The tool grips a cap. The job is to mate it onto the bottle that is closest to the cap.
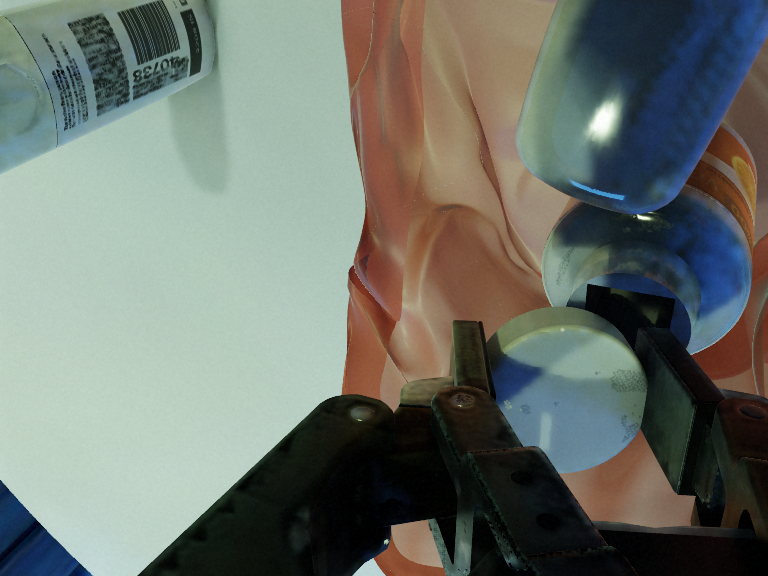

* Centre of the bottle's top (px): (625, 325)
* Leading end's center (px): (554, 380)
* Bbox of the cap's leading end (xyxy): [473, 306, 635, 447]
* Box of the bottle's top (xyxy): [564, 272, 691, 373]
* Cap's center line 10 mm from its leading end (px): (561, 401)
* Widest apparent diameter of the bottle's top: 130 px
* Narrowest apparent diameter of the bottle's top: 99 px
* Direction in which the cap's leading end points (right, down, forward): [0.06, -0.36, 0.93]
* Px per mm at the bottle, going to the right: 4.1
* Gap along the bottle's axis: 21 mm
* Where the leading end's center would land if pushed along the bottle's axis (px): (573, 332)
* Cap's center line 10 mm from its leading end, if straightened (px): (543, 406)

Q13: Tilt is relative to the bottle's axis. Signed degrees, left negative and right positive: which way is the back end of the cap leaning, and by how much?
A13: +20°

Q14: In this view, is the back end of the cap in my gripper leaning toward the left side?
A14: No

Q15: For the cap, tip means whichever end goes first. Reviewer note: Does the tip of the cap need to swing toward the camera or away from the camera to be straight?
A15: The tip needs to swing 16° toward the camera.

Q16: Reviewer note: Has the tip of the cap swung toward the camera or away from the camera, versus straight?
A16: The tip has swung 16° away from the camera.

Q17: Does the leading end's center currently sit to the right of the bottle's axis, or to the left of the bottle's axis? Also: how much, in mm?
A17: Left, 12 mm

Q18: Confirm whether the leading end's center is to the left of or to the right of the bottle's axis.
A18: Left

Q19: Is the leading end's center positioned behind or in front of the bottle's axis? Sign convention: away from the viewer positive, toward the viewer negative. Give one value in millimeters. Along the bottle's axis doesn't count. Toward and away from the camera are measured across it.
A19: +8

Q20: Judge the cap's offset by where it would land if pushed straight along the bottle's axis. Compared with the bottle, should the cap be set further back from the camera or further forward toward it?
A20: Further forward
